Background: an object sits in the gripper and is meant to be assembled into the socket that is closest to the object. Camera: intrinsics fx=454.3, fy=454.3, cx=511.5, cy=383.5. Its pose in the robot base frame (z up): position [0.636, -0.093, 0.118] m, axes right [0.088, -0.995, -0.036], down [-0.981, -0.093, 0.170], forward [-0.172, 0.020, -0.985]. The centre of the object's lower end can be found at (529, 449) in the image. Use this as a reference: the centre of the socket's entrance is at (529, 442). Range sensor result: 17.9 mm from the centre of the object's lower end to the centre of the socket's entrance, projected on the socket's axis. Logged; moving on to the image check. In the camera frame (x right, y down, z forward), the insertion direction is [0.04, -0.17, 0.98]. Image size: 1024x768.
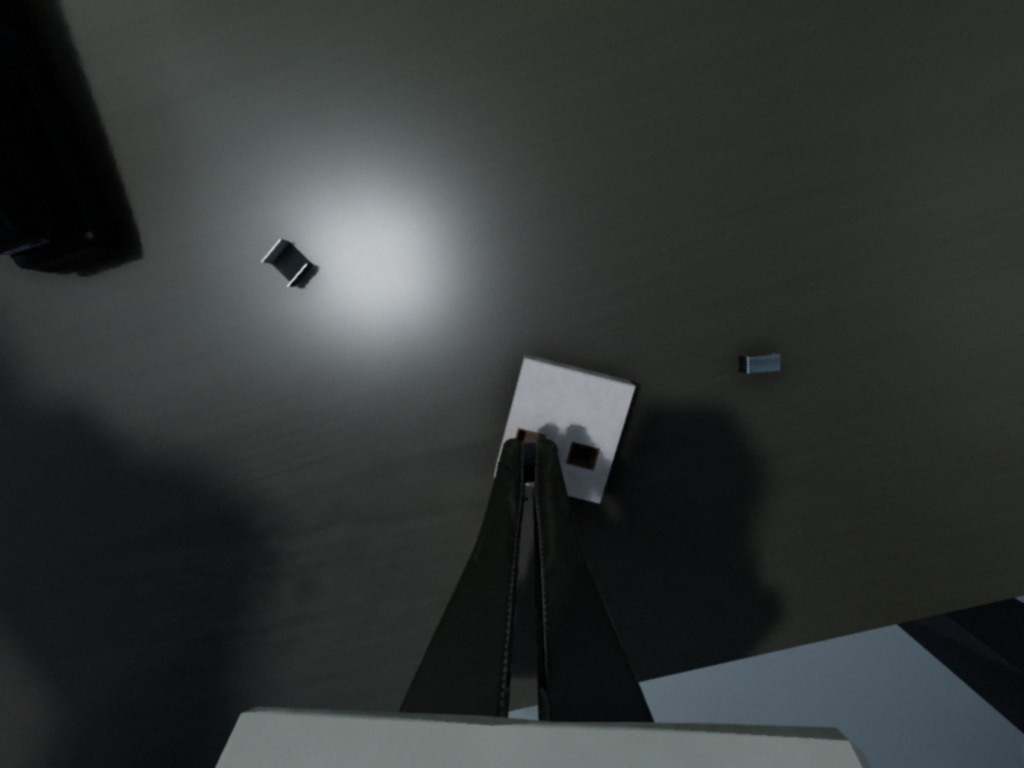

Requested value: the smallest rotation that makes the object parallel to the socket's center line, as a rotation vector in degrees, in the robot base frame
[-1, 15, 0]

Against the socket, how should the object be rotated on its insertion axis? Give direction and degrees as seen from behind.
Clockwise 25°

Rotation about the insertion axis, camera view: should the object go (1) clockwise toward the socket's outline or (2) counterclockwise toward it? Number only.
1

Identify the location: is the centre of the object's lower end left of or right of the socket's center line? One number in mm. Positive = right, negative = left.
0

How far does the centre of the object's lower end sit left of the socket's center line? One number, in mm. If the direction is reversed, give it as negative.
0

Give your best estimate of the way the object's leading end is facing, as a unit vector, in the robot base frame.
[0.26, 0.01, -0.97]

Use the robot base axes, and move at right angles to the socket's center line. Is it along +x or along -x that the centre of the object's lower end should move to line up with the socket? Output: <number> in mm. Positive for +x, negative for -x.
-3

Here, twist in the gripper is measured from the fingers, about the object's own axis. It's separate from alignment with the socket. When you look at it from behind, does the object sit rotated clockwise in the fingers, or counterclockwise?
counterclockwise

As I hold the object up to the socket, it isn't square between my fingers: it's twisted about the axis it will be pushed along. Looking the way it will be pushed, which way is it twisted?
Counterclockwise

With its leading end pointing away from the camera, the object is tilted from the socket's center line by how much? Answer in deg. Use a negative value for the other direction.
-15

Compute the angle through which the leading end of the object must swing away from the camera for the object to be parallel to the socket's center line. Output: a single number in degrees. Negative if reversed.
+15

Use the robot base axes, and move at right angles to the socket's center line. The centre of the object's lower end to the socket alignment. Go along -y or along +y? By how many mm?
0 mm

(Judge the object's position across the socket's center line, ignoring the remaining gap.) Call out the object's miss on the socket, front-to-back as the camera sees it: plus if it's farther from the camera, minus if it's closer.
-3 mm

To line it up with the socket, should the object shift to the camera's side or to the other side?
the other side

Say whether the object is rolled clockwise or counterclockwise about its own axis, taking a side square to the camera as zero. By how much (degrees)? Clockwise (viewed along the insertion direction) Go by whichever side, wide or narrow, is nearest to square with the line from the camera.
counterclockwise, 11 degrees

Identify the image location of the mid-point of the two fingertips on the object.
(529, 447)

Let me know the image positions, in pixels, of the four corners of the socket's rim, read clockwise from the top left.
(519, 429), (544, 435), (538, 455), (514, 449)

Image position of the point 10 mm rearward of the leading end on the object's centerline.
(529, 469)

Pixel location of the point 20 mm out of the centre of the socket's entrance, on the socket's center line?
(529, 462)

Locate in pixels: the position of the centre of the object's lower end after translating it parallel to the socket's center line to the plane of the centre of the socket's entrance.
(529, 433)

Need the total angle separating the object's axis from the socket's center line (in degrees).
15 degrees
